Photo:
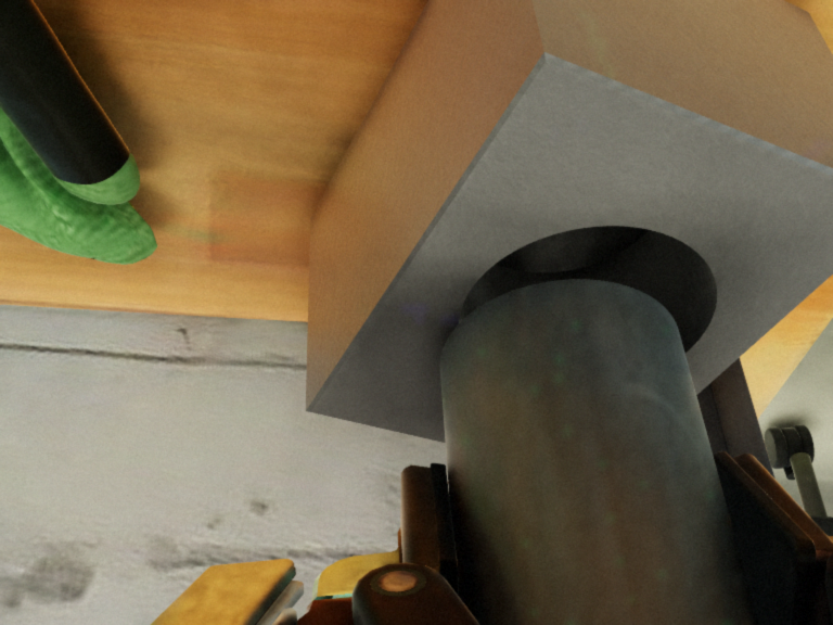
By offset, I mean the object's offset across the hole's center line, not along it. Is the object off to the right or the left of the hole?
It's off to the left.
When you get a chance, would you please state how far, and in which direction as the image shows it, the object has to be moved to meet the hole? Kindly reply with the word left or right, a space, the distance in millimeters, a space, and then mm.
right 6.2 mm
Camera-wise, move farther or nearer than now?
Nearer
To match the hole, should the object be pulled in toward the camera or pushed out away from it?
Pulled in
